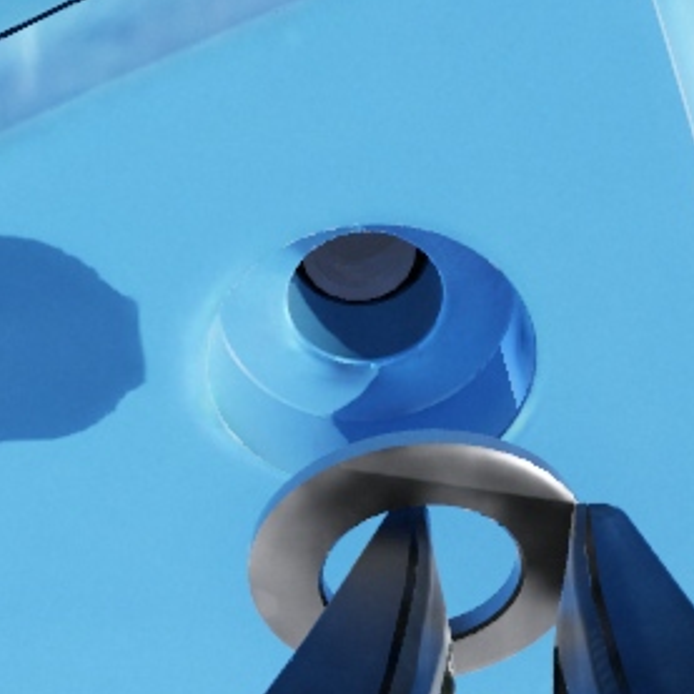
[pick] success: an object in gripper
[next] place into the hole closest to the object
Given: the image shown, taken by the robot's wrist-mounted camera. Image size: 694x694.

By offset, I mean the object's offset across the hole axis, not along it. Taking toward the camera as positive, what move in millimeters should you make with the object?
-9 mm
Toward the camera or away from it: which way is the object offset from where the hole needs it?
Toward
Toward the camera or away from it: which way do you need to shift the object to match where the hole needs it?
Away
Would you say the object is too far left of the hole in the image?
No
